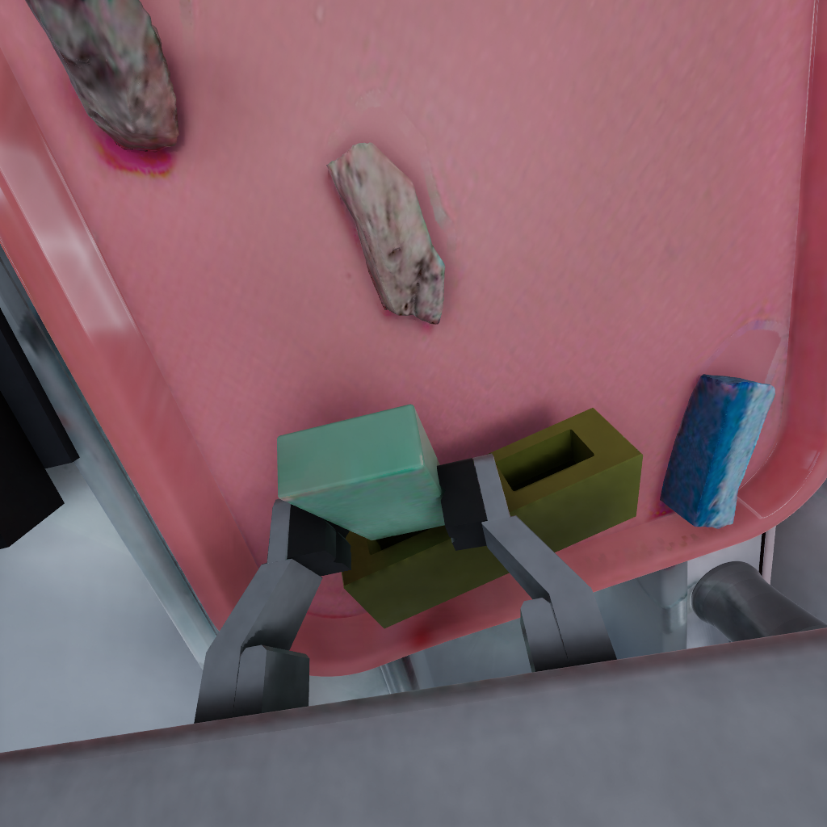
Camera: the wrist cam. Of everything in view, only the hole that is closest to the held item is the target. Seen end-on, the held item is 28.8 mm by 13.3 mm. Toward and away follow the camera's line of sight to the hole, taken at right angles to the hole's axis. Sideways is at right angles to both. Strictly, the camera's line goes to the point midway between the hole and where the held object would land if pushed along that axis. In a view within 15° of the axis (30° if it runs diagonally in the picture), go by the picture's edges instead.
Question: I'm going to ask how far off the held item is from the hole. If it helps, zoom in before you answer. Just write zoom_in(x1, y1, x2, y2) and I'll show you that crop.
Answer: zoom_in(160, 250, 530, 620)
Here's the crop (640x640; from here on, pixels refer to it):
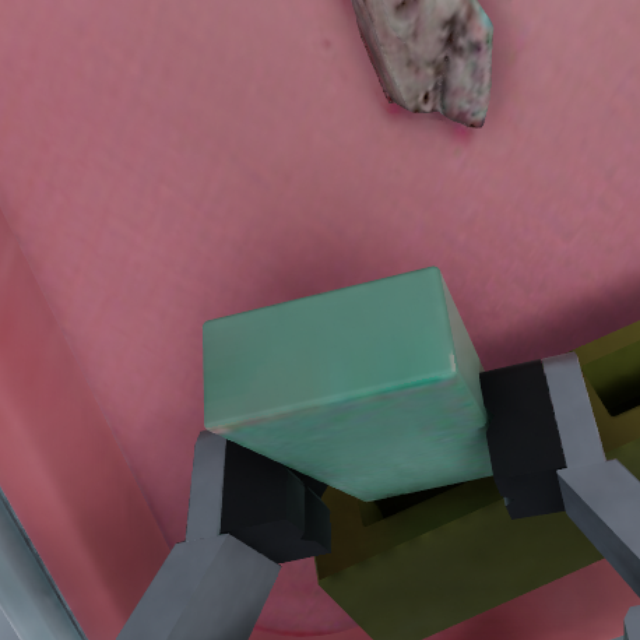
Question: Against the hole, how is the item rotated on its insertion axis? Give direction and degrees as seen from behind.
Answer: Clockwise 12°
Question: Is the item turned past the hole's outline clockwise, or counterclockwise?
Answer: clockwise
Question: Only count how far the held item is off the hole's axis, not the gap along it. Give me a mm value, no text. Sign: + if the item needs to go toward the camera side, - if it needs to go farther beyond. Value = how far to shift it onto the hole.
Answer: -2.6
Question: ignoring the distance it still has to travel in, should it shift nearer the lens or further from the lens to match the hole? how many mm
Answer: further from the lens, 2.6 mm
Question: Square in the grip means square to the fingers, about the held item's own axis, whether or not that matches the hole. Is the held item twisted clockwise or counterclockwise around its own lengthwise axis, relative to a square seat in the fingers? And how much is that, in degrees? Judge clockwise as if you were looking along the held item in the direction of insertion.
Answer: 1 degree counterclockwise
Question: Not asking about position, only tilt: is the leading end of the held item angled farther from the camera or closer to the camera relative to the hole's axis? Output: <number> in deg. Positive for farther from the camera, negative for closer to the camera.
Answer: +22
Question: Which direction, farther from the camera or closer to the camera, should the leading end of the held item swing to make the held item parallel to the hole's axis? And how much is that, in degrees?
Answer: 22 degrees closer
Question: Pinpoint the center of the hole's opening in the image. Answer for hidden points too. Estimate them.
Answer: (425, 466)
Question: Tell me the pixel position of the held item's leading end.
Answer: (432, 452)
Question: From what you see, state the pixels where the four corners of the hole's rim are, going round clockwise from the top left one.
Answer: (350, 468), (482, 409), (506, 464), (363, 528)
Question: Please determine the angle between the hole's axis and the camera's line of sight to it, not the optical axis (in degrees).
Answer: 37
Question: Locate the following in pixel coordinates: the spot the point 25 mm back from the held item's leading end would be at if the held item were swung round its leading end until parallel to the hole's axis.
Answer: (387, 371)
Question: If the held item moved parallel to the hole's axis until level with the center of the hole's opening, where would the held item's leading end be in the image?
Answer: (442, 468)
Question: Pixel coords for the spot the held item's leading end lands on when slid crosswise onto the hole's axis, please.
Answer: (415, 450)
